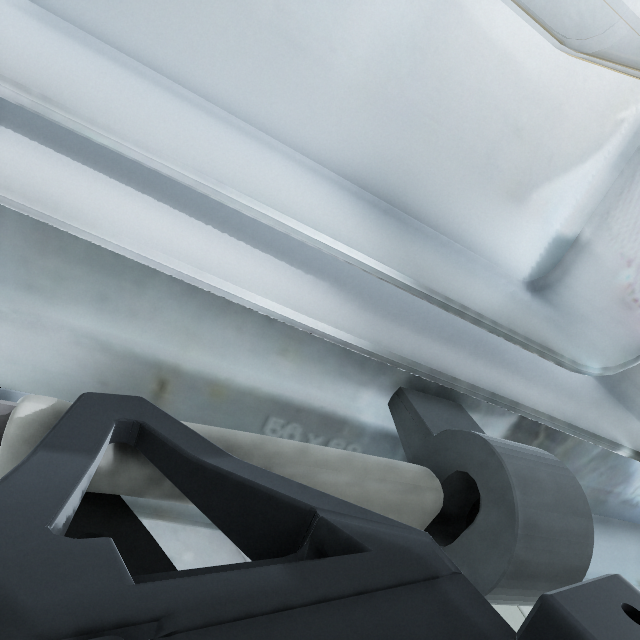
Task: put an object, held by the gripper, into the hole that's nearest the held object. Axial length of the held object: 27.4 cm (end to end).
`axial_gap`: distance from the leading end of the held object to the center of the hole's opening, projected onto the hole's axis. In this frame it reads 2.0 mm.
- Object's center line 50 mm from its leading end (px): (289, 483)
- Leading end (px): (428, 505)
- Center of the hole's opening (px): (449, 509)
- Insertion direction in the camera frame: [0.86, 0.29, 0.42]
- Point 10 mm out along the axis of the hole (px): (424, 505)
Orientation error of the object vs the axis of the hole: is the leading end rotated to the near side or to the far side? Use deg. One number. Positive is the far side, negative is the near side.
-1
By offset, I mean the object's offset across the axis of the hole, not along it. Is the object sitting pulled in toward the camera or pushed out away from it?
Pushed out away from the camera, 7.3 mm.
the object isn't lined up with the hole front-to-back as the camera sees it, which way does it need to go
forward, toward the camera
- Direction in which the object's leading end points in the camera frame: [0.87, 0.29, 0.41]
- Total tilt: 1°
